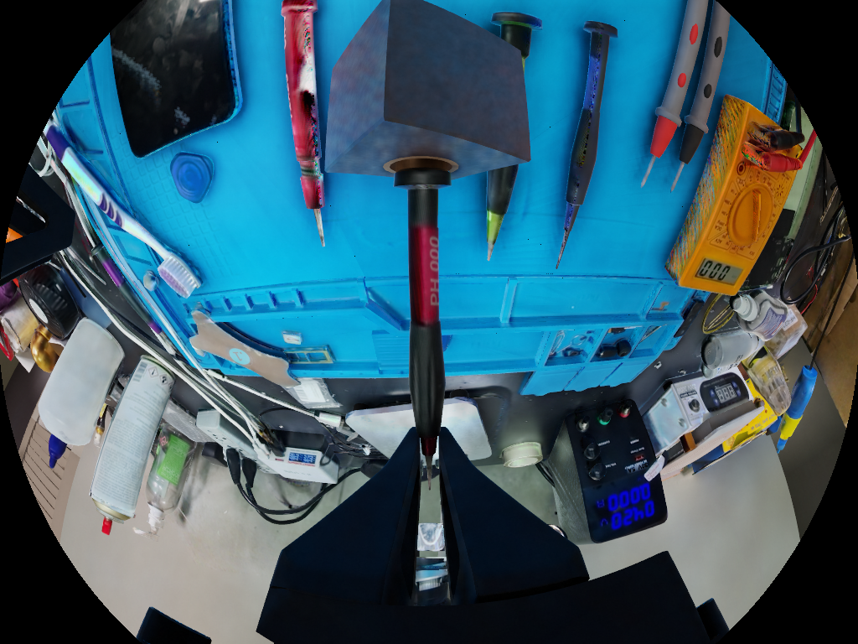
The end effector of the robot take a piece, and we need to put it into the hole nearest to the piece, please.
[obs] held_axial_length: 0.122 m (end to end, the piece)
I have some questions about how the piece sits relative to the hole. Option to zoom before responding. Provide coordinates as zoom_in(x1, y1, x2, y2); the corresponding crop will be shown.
zoom_in(370, 90, 670, 390)
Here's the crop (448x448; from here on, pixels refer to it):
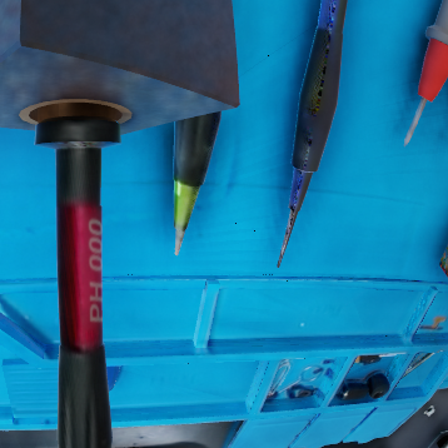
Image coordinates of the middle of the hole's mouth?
(75, 115)
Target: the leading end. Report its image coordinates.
(77, 119)
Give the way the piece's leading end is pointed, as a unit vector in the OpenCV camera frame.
[-0.02, -0.92, -0.39]
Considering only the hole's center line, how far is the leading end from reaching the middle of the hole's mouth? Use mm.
1.8 mm
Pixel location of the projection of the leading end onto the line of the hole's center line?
(75, 125)
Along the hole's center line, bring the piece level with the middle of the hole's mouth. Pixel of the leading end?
(77, 110)
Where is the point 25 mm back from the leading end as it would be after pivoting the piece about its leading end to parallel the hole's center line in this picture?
(78, 262)
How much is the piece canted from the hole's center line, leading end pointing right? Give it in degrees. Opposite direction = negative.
-1
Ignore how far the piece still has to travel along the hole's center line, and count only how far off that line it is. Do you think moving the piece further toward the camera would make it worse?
Yes
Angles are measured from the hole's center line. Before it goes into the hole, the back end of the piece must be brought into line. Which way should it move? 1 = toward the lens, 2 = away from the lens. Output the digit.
1
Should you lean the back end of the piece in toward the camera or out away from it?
toward
